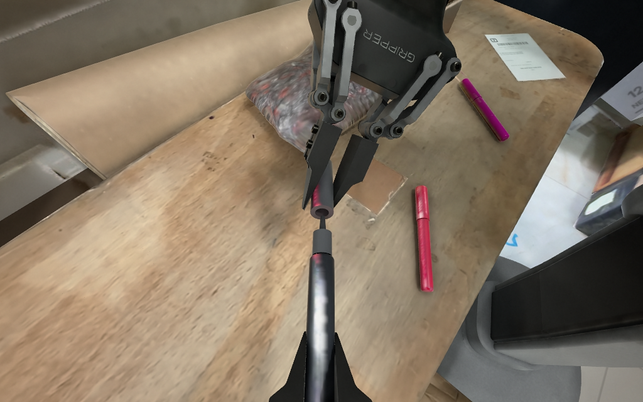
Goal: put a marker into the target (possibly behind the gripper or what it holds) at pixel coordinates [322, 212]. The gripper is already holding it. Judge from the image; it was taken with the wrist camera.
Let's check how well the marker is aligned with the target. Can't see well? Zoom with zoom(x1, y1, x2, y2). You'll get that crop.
zoom(270, 180, 370, 280)
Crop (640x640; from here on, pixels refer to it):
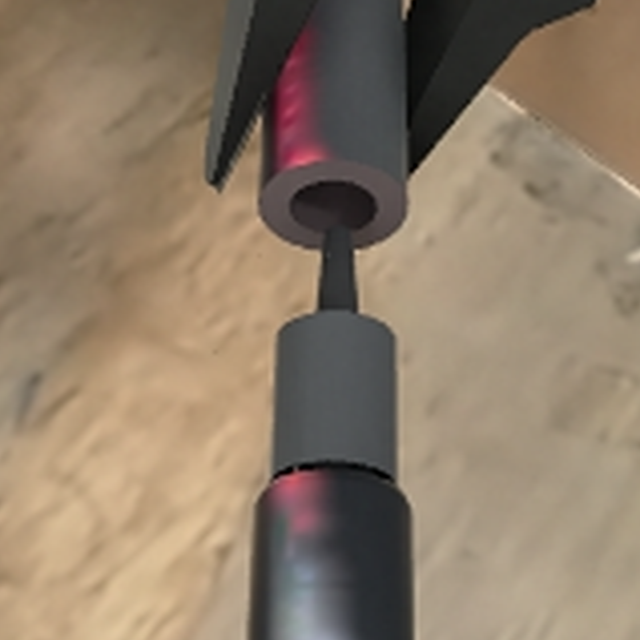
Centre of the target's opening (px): (333, 207)
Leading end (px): (338, 231)
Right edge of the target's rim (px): (378, 208)
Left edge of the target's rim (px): (288, 207)
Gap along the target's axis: 3 mm
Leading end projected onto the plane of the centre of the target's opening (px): (338, 207)
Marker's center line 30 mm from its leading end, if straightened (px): (335, 502)

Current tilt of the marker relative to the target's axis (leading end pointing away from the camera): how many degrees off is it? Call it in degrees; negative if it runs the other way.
-5

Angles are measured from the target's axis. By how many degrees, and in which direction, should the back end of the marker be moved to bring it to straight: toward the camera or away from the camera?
5°, toward the camera
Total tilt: 5°
